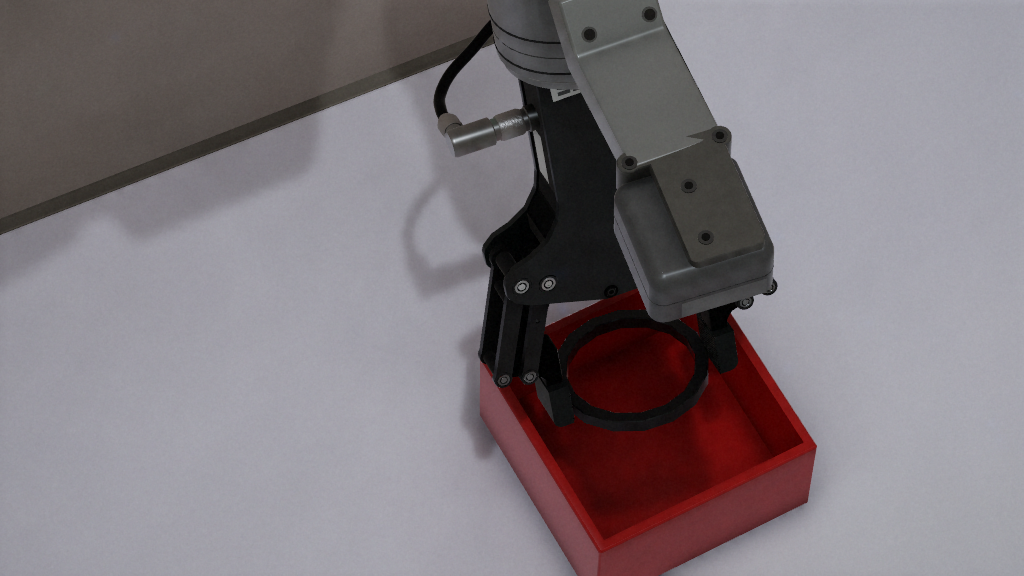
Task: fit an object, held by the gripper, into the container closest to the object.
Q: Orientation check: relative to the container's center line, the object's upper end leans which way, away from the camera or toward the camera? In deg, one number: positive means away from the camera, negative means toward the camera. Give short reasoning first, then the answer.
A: If it were straight, the object would be seen about 28° from end-on
It's seen about 43° from end-on
Its upper end leans 43 - 28 = 15° away from the camera, so its bottom points toward the camera
Answer: 15

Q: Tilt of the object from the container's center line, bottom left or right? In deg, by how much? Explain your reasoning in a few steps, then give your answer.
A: Bottom at (631, 374)
10 mm back along its center line: (629, 356)
If it were straight, that would be at (632, 361)
The difference has a component of 3.4 px left
At about 2.76 px/mm, that's 3.4 / 2.76 = 1.2 mm
Its upper end leans asin(1.2 / 10) = 7° that way, so its bottom points right
Answer: right, 7 deg

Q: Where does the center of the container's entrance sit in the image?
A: (647, 401)

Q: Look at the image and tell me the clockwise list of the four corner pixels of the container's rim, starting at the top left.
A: (492, 359), (690, 266), (804, 442), (603, 541)

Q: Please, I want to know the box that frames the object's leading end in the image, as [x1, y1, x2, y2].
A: [554, 319, 708, 432]

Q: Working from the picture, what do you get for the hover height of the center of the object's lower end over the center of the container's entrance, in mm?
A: 19.7 mm

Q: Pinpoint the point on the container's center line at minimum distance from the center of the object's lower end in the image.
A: (650, 375)

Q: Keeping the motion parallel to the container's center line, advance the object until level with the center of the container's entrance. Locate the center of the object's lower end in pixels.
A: (629, 400)
